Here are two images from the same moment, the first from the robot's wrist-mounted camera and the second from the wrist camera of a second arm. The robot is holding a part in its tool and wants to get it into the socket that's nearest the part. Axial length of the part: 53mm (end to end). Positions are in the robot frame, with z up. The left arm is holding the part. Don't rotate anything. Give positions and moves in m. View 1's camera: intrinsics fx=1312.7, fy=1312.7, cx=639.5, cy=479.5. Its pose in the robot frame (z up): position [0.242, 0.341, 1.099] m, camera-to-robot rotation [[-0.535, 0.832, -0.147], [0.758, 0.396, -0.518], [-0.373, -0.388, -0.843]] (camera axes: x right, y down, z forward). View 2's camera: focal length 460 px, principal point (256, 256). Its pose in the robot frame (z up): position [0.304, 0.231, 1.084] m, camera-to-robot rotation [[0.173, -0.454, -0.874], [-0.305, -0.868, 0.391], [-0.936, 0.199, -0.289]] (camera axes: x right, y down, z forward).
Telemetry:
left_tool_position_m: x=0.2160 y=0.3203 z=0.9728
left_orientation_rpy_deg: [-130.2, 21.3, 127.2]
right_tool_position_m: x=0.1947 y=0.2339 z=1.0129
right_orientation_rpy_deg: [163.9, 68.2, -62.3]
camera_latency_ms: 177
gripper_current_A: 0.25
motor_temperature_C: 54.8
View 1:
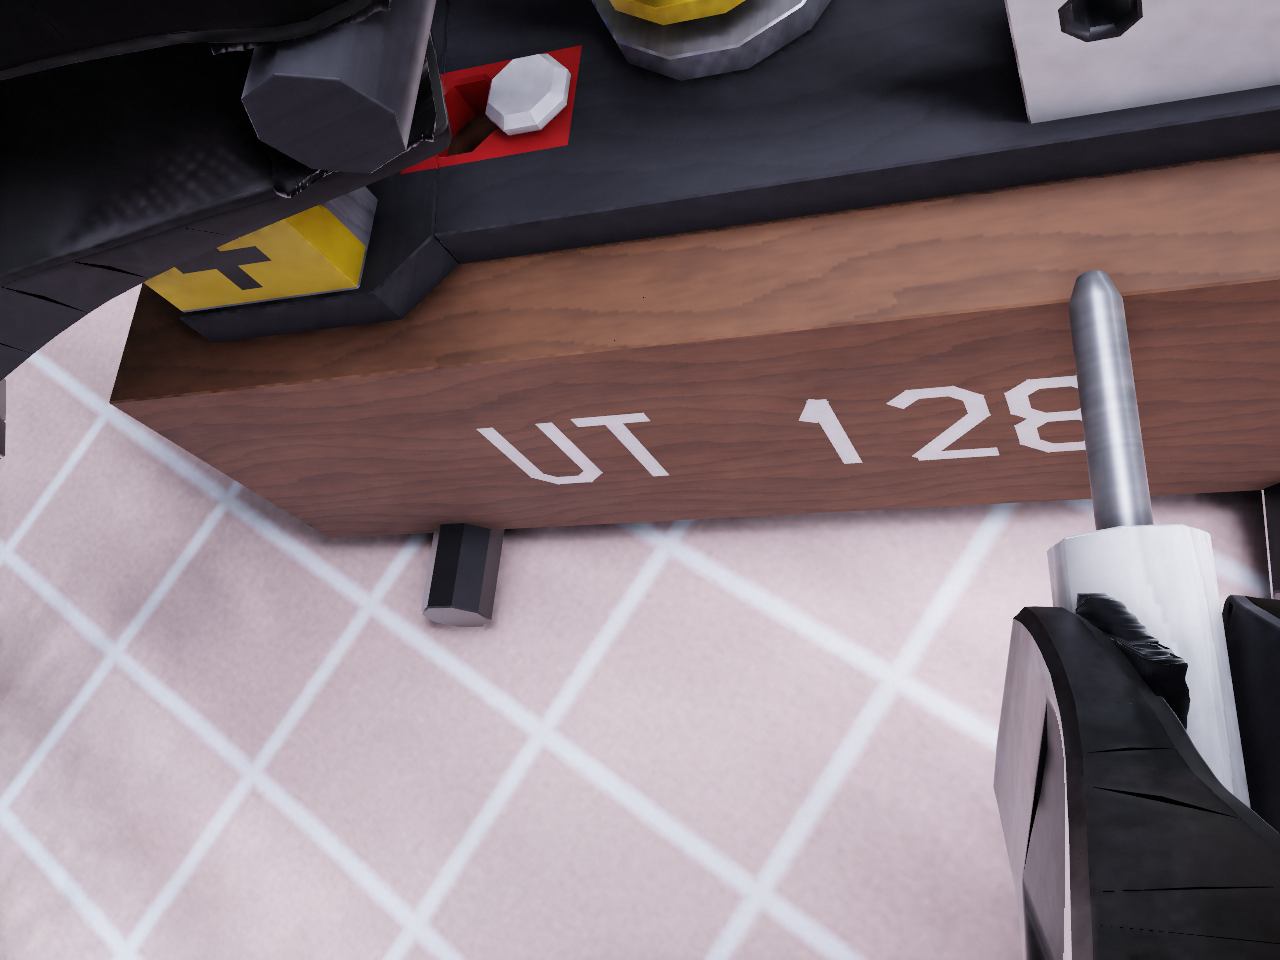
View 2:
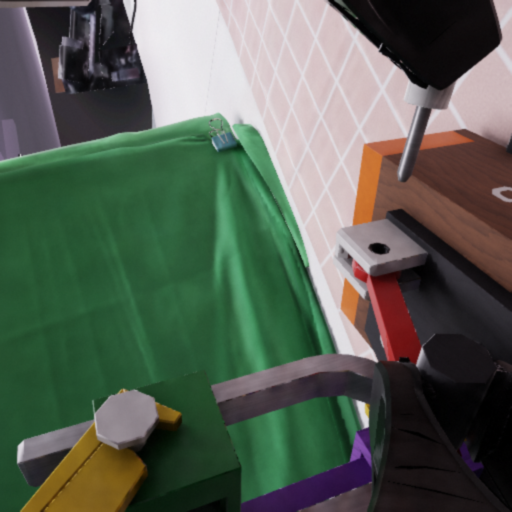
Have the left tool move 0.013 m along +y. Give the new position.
x=0.2160 y=0.3333 z=0.9728
